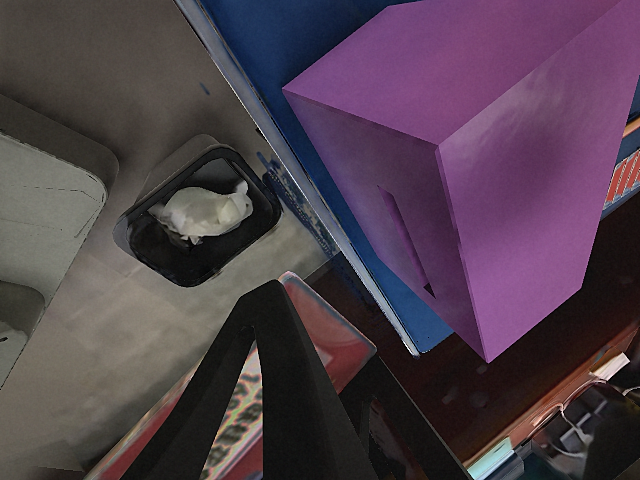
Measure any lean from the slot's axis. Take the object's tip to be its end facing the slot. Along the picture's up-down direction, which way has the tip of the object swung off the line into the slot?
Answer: Upward
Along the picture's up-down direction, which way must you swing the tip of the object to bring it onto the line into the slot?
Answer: Downward
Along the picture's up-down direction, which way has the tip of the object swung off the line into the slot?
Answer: Upward
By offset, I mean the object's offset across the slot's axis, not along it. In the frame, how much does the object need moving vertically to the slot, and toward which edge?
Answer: 2 mm, toward the top edge
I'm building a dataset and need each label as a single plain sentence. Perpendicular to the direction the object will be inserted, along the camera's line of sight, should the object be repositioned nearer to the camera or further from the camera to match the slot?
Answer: It should be repositioned further from the camera.
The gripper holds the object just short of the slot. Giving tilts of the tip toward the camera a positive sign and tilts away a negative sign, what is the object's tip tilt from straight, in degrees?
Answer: -2°
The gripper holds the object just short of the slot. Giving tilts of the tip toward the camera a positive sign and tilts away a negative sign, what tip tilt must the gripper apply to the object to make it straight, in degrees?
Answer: +2°
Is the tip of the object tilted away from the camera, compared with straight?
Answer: Yes
